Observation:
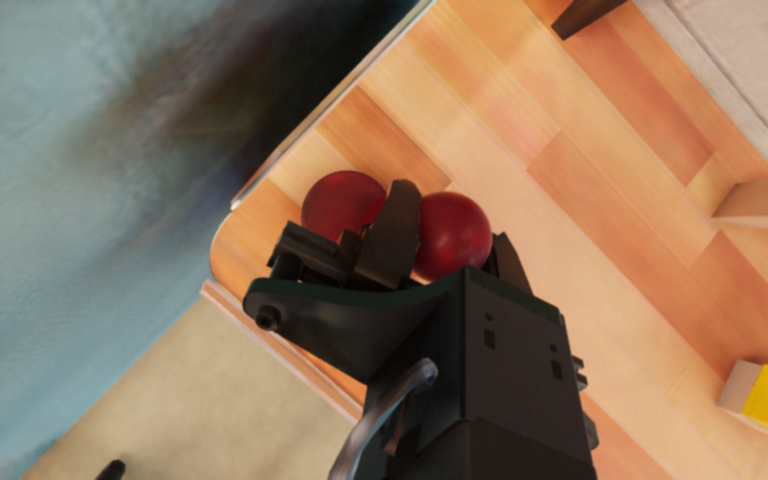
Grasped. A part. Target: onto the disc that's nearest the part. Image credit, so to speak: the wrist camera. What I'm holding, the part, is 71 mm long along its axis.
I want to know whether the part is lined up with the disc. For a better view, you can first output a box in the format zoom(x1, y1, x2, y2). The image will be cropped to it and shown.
zoom(220, 40, 550, 370)
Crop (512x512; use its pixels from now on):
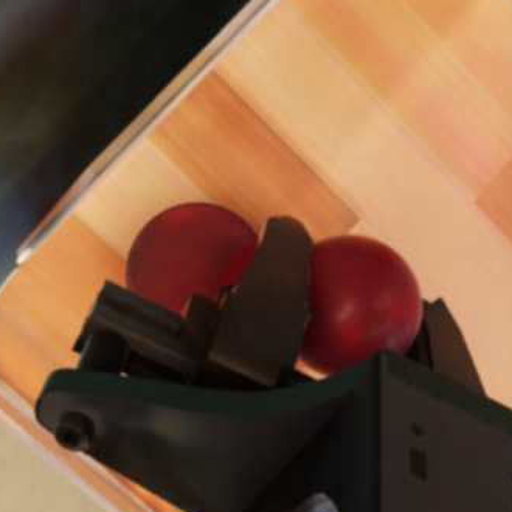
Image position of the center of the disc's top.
(200, 275)
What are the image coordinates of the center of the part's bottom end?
(281, 305)
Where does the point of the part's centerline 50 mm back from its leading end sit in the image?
(341, 307)
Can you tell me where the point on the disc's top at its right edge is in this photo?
(271, 275)
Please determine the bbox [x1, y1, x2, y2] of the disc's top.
[126, 202, 270, 346]
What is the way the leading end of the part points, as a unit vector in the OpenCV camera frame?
[-0.23, -0.02, 0.97]
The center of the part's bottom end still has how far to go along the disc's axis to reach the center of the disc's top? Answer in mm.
Can't tell exactly when looking along the axis: probably 0 to 17 mm. A look from the side would help.
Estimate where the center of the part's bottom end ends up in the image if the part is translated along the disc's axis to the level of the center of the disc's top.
(280, 305)
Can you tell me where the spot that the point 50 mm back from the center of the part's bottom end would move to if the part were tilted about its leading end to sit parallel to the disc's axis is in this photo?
(342, 308)
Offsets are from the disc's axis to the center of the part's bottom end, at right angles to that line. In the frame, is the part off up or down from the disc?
down
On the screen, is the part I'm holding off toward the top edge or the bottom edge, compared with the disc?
bottom
